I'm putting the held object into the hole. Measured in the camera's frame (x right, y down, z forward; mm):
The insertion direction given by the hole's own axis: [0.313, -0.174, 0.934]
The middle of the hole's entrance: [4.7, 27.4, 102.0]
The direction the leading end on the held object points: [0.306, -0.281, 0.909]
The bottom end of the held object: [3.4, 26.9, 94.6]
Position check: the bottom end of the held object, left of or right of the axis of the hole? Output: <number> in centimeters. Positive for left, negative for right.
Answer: -0.10
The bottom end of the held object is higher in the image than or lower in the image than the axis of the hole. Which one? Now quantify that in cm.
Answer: higher, 0.18 cm
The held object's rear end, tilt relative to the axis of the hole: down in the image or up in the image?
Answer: down
